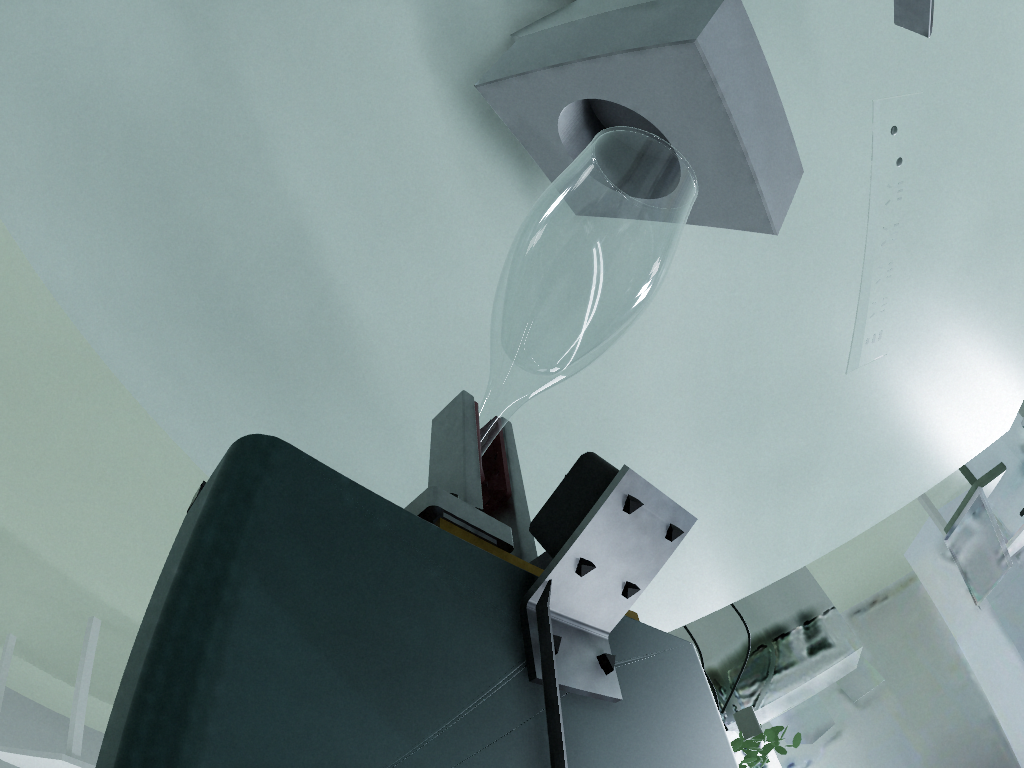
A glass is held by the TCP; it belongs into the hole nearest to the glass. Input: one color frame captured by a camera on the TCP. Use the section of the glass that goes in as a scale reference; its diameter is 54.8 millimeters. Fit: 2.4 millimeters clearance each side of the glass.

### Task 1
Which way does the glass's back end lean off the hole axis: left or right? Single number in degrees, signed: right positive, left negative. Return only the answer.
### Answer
0.4
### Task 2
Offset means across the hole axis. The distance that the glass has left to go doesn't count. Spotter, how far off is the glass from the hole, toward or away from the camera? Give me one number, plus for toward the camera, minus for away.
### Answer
+8.3 mm
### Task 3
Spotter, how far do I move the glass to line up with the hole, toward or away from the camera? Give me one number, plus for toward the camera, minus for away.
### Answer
-8.3 mm
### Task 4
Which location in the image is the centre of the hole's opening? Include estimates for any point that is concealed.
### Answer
[617, 151]
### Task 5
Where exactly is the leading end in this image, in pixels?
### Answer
[644, 169]
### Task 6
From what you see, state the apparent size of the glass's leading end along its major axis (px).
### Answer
119
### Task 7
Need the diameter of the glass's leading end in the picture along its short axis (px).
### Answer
68
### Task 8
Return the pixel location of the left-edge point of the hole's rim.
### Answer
[559, 116]
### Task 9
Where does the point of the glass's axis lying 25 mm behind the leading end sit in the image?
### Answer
[617, 212]
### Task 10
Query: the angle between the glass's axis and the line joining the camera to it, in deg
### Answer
53.6
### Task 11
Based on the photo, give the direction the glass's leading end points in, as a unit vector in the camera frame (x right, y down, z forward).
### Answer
[0.52, -0.84, 0.16]
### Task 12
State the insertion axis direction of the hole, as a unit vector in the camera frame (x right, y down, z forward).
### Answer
[0.53, -0.83, 0.16]
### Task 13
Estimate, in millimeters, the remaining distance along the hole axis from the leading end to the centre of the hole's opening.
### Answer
6.4 mm
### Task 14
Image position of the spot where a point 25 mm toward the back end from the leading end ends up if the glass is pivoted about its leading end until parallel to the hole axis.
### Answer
[617, 212]
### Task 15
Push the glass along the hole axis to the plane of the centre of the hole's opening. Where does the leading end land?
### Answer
[650, 159]
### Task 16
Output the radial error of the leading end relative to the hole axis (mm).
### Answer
16.0
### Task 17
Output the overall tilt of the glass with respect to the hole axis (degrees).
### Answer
0.6
